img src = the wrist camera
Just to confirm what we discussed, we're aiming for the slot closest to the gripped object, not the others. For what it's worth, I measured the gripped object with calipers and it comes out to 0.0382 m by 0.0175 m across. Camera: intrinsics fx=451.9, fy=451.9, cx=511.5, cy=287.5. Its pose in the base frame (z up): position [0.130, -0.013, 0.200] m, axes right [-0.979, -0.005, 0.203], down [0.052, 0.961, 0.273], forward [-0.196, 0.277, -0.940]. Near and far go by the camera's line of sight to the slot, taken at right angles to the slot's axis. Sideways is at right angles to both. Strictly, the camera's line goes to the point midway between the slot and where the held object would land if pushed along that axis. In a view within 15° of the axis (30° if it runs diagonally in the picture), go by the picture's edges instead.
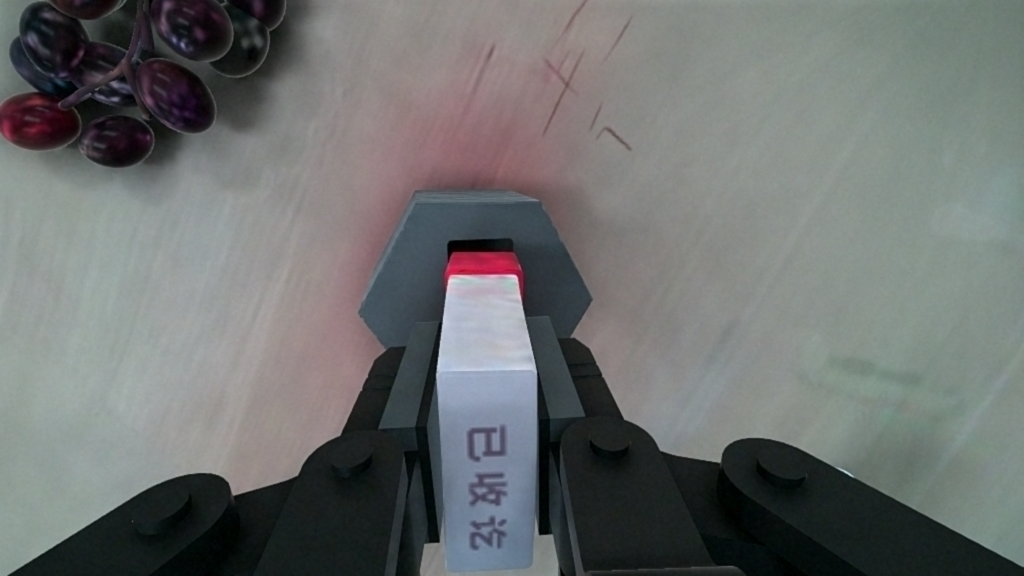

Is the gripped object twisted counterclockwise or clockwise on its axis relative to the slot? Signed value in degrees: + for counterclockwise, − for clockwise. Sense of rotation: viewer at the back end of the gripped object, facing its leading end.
-1
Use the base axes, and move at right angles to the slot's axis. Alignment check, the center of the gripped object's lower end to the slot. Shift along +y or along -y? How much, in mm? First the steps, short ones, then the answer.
Move right ≈ 0.8 mm, along [-0.93, -0.37, 0.00]
Move farther from the camera ≈ -1.8 mm, along [-0.37, 0.93, 0.00]
y: 0.8 × -0.37 + -1.8 × 0.93 = -2.0 mm
=> 2.0 mm -y
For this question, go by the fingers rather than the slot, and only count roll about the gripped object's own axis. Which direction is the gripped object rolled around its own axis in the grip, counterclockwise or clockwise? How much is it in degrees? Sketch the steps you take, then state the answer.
Across its leading end, its midline runs from (452, 319) to (515, 318)
Square in the fingers, that would run from (452, 320) to (515, 317)
So it's rolled about 2° clockwise
=> 2 degrees clockwise
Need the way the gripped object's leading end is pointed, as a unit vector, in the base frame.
[-0.14, 0.00, -0.99]
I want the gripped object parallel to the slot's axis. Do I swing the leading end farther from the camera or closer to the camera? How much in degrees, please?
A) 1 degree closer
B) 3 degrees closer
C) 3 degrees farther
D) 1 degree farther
B
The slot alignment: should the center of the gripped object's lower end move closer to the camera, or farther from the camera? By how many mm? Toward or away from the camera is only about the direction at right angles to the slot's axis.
1.8 mm closer
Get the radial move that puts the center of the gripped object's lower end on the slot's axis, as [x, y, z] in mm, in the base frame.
[-0.1, -2.0, 0.0]
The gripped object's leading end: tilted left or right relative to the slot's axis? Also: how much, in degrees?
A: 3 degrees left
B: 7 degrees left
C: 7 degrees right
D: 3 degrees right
C
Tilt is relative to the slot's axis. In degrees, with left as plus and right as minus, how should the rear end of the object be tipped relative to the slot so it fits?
-7°
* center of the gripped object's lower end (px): (484, 318)
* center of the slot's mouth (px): (481, 306)
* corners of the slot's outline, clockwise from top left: (446, 240), (513, 238), (513, 365), (451, 371)
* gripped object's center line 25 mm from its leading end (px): (484, 356)
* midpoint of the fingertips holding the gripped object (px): (484, 375)
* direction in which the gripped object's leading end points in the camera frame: [-0.07, -0.27, 0.96]
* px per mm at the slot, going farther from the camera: 3.3
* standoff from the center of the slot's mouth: 5.0 mm
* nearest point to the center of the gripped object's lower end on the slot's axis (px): (484, 312)
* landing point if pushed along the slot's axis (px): (481, 313)
